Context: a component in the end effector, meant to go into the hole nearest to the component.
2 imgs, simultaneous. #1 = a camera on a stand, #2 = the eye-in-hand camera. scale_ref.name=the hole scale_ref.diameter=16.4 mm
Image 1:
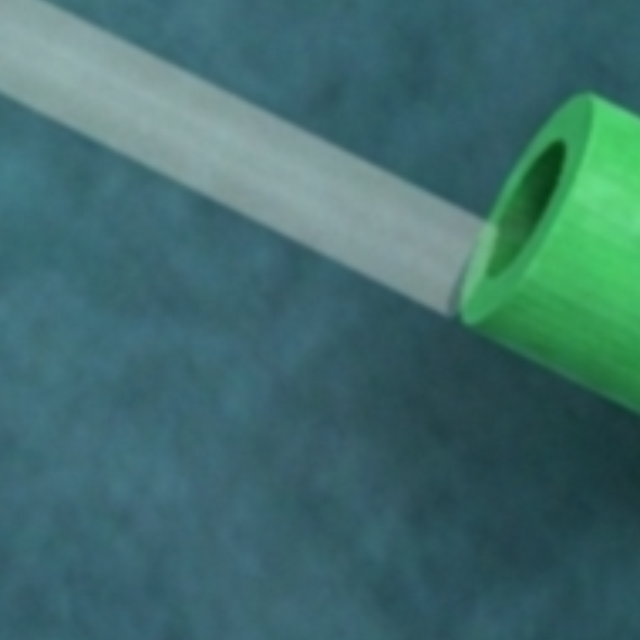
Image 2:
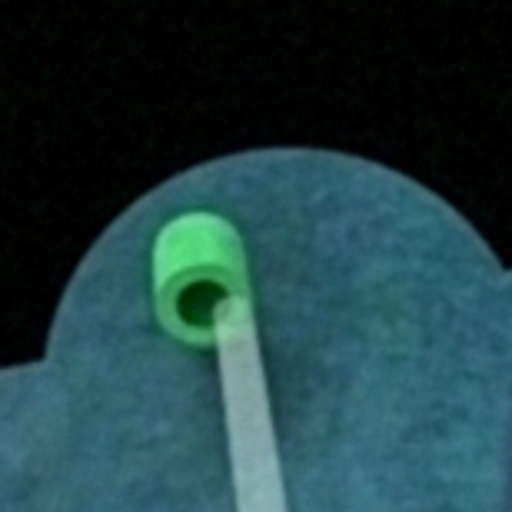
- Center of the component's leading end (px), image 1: (472, 271)
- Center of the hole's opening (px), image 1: (525, 208)
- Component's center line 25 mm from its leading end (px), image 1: (263, 167)
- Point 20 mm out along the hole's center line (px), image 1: (356, 124)
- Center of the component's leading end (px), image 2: (233, 312)
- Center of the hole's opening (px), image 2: (203, 304)
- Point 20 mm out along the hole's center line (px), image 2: (207, 343)
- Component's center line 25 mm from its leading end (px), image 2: (240, 363)
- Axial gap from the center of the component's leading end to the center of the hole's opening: 0.0015 m
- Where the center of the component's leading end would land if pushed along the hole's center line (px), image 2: (232, 309)
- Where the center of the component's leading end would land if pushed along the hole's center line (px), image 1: (484, 278)

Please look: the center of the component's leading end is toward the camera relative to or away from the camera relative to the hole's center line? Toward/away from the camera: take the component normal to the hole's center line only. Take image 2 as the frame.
Away

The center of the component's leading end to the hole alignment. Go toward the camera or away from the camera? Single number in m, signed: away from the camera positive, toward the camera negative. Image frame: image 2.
-0.0032

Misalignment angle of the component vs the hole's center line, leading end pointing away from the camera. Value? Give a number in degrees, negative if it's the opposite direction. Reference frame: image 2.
0
